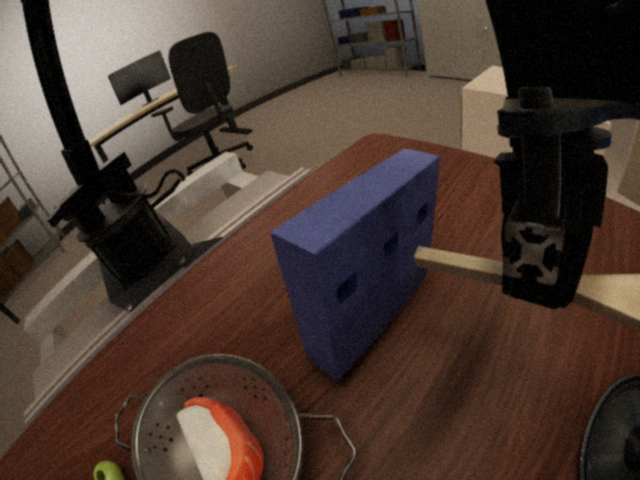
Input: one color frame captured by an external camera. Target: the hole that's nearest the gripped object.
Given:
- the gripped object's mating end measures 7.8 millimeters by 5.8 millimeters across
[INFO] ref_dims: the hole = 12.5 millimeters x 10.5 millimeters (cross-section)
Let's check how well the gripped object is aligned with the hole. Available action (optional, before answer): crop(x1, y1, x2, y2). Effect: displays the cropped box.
crop(370, 190, 500, 320)
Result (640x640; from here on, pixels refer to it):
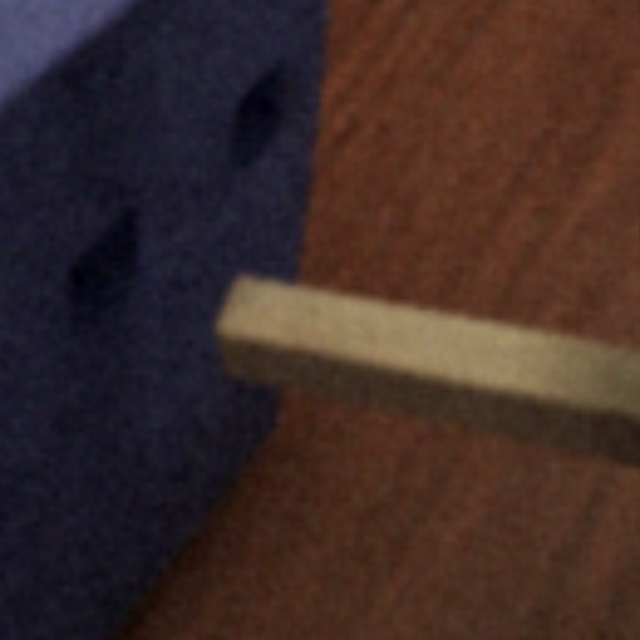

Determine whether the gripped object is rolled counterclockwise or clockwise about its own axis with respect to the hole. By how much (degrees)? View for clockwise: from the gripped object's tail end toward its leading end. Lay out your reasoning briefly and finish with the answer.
Across its leading end, its midline runs from (206, 351) to (242, 297)
Matched to the hole, that would run from (205, 347) to (243, 301)
So it's rolled about 8° counterclockwise
=> counterclockwise, 8 deg

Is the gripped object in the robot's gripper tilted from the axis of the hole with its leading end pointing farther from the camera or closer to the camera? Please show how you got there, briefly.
If it were straight, the gripped object would be seen about 72° from end-on
It's seen about 63° from end-on
Its tail end leans 72 - 63 = 9° closer to the camera, so its leading end points farther from the camera
=> farther

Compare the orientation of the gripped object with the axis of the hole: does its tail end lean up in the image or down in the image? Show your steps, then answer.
Leading end at (225, 324)
30 mm back along its center line: (543, 381)
If it were straight, that would be at (532, 451)
The difference has a component of 67.5 px up in the image
At about 12.41 px/mm, that's 67.5 / 12.41 = 5.4 mm
Its tail end leans asin(5.4 / 30) = 10° that way, so its leading end points down in the image
=> up

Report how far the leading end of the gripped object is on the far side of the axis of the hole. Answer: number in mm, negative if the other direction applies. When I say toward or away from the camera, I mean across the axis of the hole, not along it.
-0.1

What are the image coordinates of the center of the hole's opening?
(105, 275)

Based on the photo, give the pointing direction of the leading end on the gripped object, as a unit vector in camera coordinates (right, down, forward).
[-0.68, -0.12, 0.72]

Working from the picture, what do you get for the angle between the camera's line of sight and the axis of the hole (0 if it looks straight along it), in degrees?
67 deg

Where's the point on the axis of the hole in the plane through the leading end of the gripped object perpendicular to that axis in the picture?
(225, 324)

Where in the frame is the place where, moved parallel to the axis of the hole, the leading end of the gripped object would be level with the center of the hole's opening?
(105, 275)
